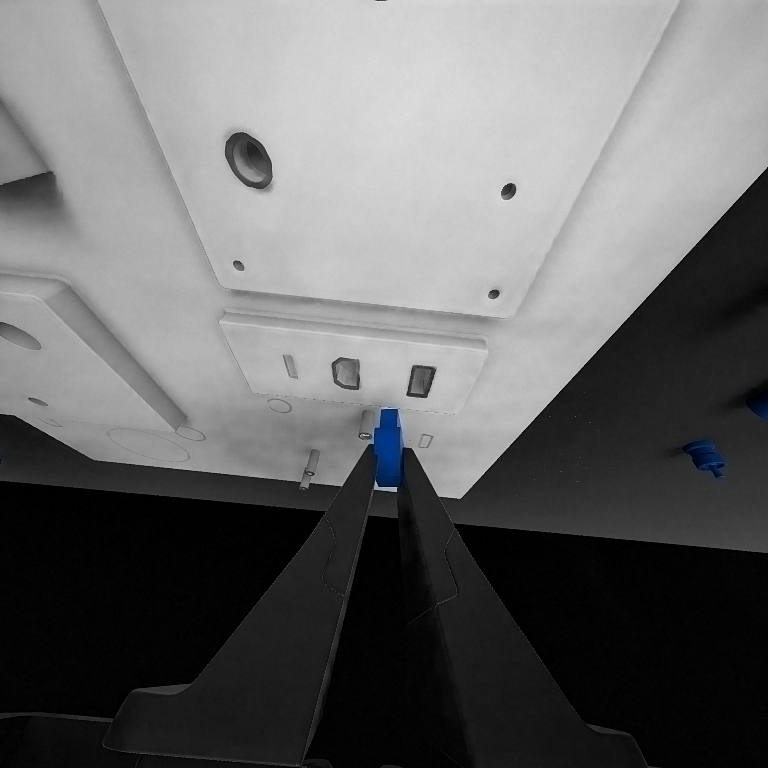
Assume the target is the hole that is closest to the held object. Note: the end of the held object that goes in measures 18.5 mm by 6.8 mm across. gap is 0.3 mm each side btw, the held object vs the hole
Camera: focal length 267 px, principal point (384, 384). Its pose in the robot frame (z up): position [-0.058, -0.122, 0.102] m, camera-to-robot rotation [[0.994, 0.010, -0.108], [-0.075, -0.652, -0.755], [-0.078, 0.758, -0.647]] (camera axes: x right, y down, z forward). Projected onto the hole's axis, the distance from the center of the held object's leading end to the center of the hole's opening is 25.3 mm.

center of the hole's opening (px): (420, 382)
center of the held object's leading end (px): (392, 421)
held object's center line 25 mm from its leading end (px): (389, 478)
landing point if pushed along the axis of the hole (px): (395, 378)
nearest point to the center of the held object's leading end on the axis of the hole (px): (421, 426)

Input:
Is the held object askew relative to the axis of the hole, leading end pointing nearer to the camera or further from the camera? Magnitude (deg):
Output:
further, 2°

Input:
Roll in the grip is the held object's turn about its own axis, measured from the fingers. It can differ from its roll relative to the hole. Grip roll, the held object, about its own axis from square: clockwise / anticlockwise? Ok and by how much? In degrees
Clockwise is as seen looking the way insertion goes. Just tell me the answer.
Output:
anticlockwise, 15°

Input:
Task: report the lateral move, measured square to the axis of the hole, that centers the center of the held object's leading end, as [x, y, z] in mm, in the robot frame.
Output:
[12.3, -3.3, 0.0]

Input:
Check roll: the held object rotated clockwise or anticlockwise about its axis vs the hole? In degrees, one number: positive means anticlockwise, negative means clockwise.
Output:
13

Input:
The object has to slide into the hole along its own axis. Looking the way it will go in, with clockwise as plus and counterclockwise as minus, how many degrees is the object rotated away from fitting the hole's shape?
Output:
-13°

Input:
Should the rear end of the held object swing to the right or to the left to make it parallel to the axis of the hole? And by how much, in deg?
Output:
left, 1°

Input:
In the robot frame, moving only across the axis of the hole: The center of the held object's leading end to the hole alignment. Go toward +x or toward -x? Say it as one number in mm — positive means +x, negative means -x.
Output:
12.3

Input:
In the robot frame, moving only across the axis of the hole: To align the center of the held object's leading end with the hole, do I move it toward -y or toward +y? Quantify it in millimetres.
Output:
-y, 3.3 mm

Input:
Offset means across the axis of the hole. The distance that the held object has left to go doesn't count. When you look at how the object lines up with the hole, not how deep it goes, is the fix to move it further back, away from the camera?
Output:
Yes

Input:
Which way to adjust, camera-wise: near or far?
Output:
Far.

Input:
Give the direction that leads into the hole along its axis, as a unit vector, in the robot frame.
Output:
[0.00, 0.00, -1.00]
